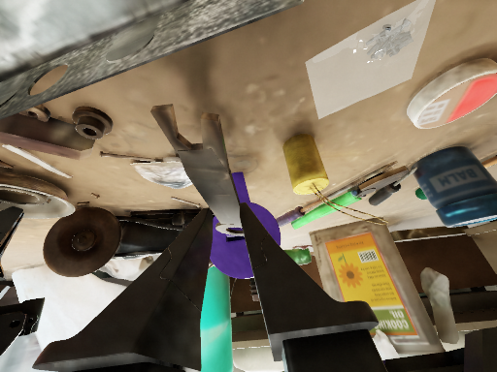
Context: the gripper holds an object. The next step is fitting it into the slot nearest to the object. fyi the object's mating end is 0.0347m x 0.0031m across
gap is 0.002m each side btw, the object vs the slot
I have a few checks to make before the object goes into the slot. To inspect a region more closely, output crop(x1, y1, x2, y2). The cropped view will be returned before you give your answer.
crop(160, 150, 280, 270)
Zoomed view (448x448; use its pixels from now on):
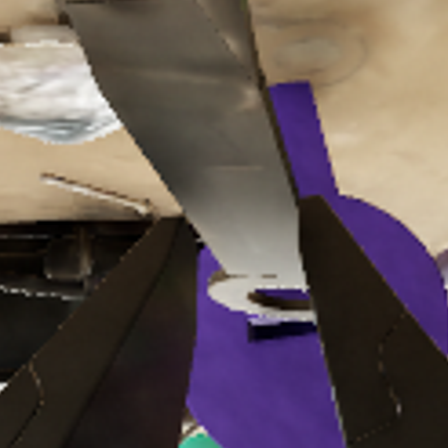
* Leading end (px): [302, 313]
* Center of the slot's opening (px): [310, 322]
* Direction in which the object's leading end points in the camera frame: [0.07, 0.47, 0.88]
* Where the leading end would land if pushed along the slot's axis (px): [315, 336]
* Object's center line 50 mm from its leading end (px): [274, 253]
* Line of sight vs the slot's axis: 13 degrees
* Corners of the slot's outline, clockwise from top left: [246, 318], [372, 301], [375, 325], [247, 342]
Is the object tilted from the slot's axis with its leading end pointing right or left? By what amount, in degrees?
Left, 1 degree
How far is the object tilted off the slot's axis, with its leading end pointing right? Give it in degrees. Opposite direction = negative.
-1
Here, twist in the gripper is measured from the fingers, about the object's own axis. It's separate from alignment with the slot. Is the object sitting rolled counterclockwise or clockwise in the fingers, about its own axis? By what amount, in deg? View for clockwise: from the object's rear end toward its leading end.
Clockwise, 11 degrees
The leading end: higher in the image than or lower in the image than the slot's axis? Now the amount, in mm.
Lower, 4.2 mm
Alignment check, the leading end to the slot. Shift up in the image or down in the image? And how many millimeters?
Up, 4.2 mm
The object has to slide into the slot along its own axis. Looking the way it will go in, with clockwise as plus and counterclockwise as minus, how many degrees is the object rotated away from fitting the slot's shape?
+10°
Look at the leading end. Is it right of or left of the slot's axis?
Right
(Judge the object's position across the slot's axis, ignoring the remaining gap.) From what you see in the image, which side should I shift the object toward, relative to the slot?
The left
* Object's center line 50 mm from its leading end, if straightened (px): [268, 258]
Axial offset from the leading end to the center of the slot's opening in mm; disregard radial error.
Can't tell exactly from nearly end-on: about 15 to 37 mm. A look from the side would help.
